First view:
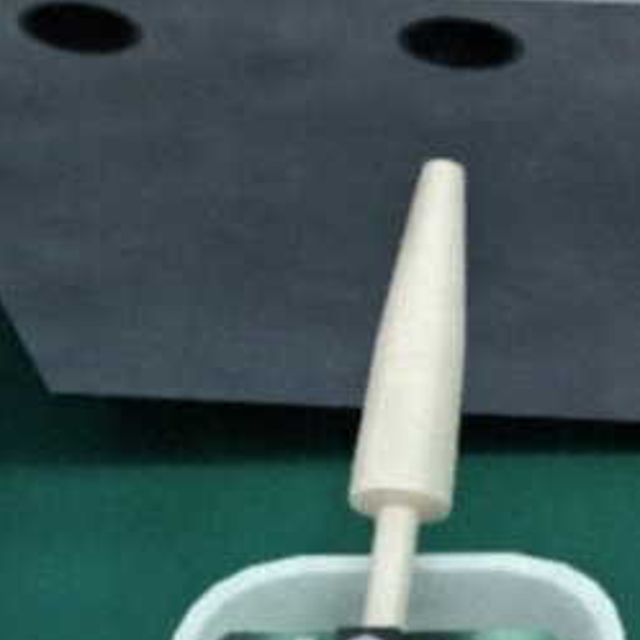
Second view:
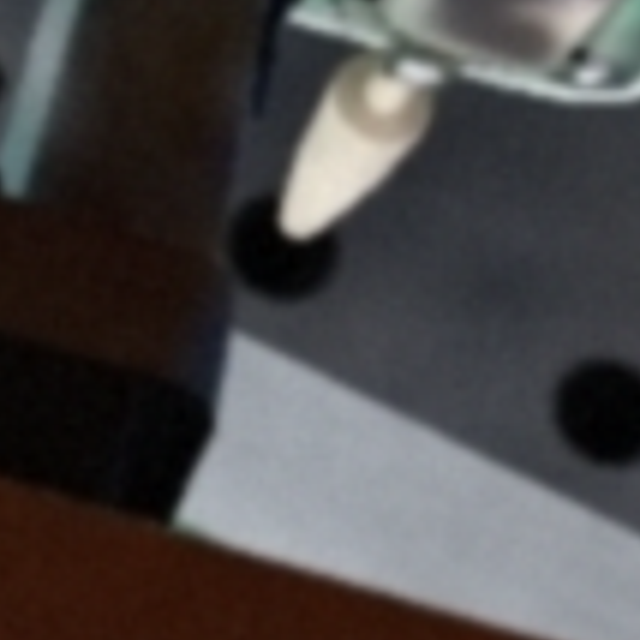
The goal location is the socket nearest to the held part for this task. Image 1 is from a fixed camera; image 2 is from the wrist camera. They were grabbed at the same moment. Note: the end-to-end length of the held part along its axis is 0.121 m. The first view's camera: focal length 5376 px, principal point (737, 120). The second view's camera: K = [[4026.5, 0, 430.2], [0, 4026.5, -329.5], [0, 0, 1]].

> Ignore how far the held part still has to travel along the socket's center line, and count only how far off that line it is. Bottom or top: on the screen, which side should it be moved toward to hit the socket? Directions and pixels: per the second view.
top
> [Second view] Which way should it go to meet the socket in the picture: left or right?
Right
